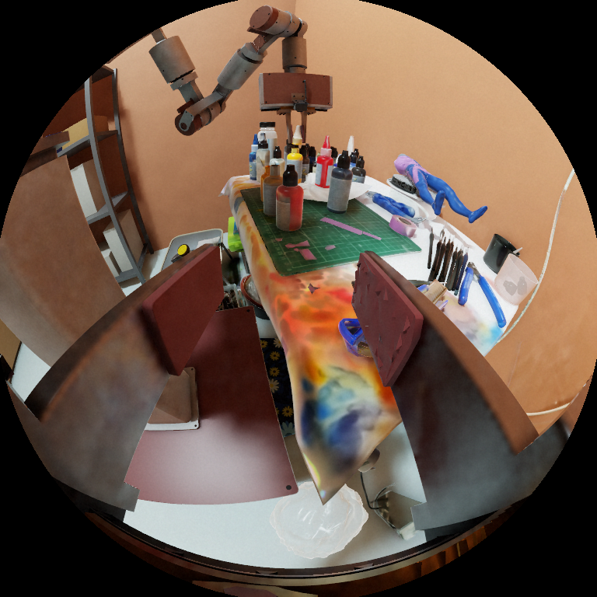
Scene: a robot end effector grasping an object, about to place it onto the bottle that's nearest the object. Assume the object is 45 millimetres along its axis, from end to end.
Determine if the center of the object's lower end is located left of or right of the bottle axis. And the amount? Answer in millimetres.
2 mm right
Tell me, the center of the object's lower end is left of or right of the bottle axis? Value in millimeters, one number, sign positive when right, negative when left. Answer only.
2
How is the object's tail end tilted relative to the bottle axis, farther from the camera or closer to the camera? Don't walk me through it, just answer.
closer
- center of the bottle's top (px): (295, 148)
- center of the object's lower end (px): (296, 143)
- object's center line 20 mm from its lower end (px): (297, 135)
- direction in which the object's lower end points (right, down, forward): [-0.09, 0.55, 0.83]
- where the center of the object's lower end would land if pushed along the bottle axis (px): (296, 148)
